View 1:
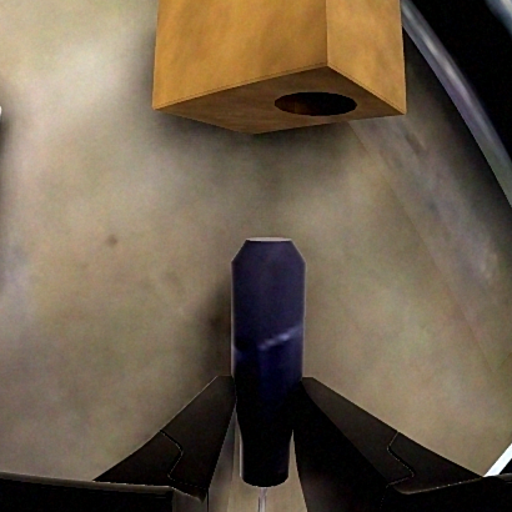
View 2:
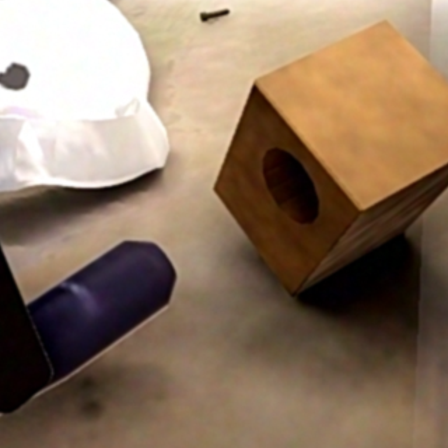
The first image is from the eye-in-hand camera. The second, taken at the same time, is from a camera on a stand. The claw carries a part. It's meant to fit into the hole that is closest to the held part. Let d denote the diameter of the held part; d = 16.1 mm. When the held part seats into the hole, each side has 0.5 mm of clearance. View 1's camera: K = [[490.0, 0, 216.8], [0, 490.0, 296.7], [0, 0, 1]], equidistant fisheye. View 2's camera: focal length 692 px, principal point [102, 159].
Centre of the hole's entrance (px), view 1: [315, 104]
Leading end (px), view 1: [269, 239]
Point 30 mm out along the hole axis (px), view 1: [313, 251]
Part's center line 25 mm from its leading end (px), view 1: [267, 353]
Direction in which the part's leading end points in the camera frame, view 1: [-0.01, -0.98, -0.21]
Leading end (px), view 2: [162, 261]
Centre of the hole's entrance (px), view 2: [289, 186]
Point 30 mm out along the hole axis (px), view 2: [163, 252]
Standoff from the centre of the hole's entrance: 28 mm
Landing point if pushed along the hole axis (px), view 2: [271, 203]
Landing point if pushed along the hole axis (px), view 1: [271, 109]

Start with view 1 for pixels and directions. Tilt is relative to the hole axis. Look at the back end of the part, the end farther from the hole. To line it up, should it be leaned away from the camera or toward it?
Toward it

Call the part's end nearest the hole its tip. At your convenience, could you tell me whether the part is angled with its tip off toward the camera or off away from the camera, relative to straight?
Toward

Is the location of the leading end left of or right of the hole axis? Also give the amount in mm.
9 mm left

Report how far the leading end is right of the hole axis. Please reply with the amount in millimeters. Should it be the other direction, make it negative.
-9

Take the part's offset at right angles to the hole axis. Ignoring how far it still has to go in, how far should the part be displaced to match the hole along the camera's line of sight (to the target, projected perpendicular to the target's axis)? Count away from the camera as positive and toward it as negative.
-5 mm

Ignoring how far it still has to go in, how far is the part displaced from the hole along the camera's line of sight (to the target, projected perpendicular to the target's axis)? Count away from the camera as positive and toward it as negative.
+5 mm
